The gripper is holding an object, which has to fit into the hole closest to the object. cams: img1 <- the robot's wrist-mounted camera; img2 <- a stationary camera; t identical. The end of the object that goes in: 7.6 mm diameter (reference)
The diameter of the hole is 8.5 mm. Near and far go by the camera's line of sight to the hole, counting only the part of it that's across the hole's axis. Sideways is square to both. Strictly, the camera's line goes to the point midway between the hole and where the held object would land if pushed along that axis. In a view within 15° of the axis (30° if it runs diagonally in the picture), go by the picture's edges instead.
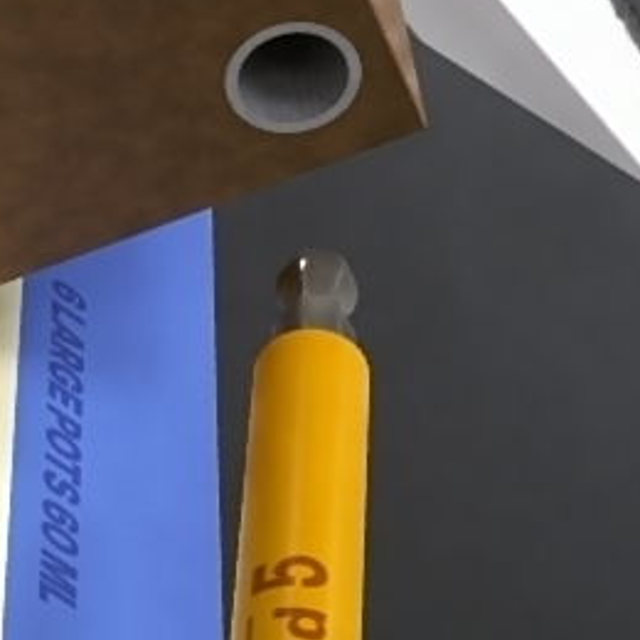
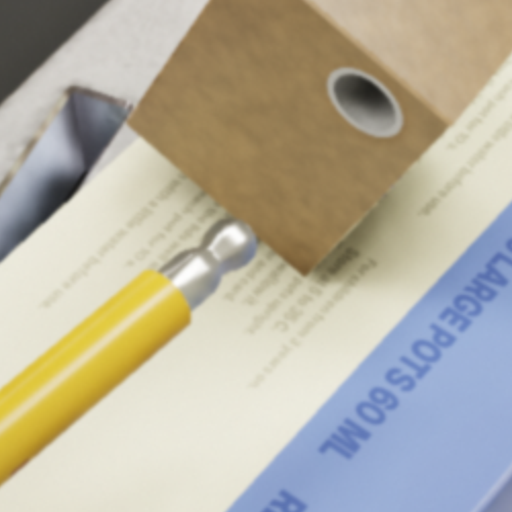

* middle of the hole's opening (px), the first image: (293, 78)
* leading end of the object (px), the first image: (317, 271)
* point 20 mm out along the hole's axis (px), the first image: (320, 248)
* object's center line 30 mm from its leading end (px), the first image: (299, 551)
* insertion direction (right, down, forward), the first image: [-0.02, -0.71, 0.70]
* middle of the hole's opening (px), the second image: (364, 102)
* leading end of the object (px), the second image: (245, 231)
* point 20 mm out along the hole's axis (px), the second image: (267, 216)
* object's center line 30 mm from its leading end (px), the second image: (39, 404)
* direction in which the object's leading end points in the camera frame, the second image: [0.66, -0.55, 0.52]
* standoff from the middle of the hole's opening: 23 mm
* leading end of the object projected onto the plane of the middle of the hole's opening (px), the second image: (358, 99)
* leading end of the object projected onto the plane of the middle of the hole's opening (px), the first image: (285, 72)

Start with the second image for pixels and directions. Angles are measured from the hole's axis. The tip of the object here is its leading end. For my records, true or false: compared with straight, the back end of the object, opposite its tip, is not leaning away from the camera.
False

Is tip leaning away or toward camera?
toward

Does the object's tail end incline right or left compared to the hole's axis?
left

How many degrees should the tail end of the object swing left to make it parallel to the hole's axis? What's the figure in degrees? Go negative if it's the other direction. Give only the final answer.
-8.5

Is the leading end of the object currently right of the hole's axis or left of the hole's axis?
left

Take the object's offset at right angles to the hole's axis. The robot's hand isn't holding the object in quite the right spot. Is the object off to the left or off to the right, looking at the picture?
It's off to the left.

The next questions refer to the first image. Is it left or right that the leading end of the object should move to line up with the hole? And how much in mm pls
0 mm
